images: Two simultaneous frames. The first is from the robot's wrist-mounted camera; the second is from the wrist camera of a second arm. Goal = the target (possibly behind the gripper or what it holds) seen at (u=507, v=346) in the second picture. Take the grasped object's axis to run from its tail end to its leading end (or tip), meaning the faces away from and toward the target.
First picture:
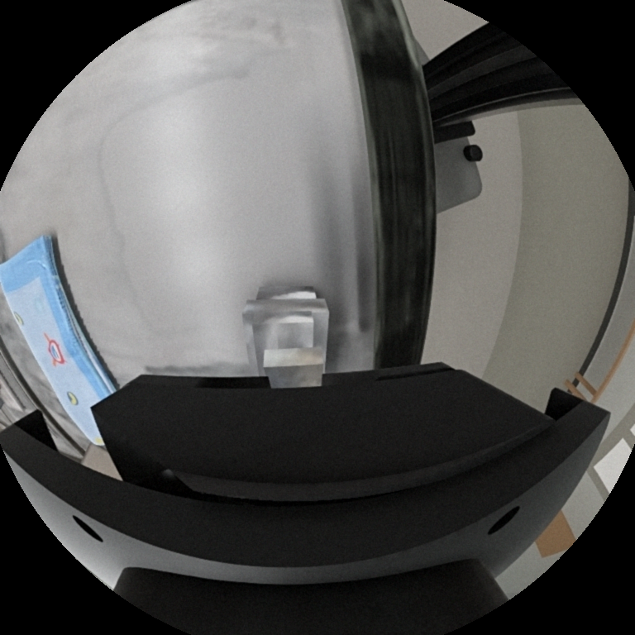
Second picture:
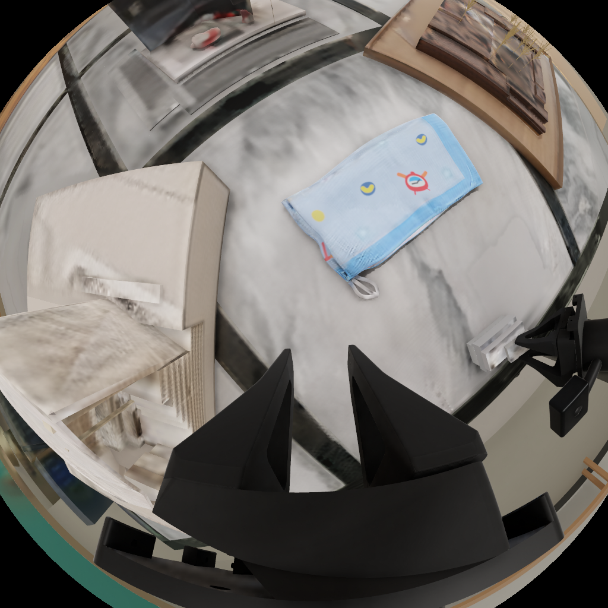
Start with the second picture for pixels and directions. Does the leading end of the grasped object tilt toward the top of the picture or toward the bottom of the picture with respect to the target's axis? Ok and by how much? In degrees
up, 10°

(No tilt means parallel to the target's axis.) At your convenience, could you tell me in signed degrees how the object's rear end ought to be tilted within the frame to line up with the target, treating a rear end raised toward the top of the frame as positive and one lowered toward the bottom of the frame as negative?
+10°

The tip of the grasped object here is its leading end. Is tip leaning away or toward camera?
away

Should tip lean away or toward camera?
toward

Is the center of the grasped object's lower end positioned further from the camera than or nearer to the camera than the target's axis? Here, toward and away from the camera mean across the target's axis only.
further

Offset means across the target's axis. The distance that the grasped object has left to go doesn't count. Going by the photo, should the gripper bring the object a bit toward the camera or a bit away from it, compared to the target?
A bit toward the camera, 13.1 mm.

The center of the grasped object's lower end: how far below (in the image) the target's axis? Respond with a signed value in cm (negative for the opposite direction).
-0.61

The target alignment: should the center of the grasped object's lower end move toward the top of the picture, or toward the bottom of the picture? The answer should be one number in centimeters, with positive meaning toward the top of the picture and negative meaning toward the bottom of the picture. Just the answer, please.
-0.61

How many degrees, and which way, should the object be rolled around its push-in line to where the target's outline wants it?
3° clockwise.

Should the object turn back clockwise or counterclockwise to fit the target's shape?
clockwise
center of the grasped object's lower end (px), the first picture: (295, 375)
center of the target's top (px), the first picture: (286, 384)
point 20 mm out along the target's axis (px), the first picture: (286, 411)
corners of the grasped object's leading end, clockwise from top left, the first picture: (264, 349), (321, 346), (319, 393), (277, 395)
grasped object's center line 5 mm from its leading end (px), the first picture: (296, 383)
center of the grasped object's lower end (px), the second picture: (517, 345)
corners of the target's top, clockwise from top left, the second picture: (485, 354), (522, 321), (526, 338), (490, 371)
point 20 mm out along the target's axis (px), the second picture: (517, 349)
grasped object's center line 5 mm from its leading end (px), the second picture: (519, 346)
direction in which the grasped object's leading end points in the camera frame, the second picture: [0.26, -0.22, 0.94]
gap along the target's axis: 0.71 cm
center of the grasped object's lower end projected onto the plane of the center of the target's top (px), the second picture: (514, 343)
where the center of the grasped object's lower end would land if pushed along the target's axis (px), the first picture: (295, 365)

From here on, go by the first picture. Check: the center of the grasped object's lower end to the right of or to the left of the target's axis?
right

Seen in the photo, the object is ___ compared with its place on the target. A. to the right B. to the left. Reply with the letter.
A
